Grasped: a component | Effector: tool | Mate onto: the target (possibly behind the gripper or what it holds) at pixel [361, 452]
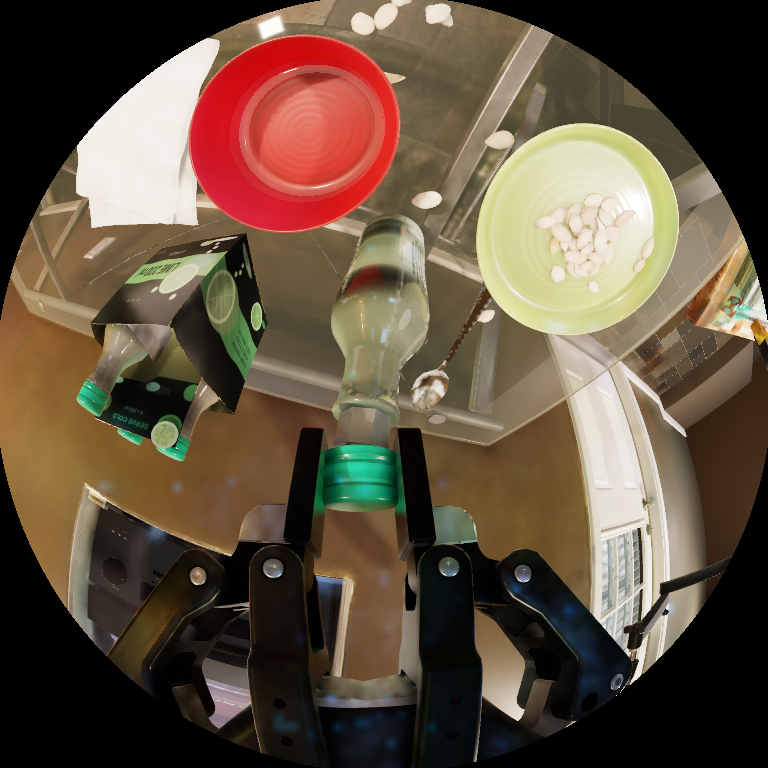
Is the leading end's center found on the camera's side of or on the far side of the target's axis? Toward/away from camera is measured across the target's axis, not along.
camera's side
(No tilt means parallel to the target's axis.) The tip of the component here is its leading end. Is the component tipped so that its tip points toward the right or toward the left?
Its tip points toward the left.
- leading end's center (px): [359, 458]
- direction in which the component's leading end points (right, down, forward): [-0.04, -0.82, 0.57]
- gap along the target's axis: 0.0037 m
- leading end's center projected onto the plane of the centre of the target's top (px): [361, 447]
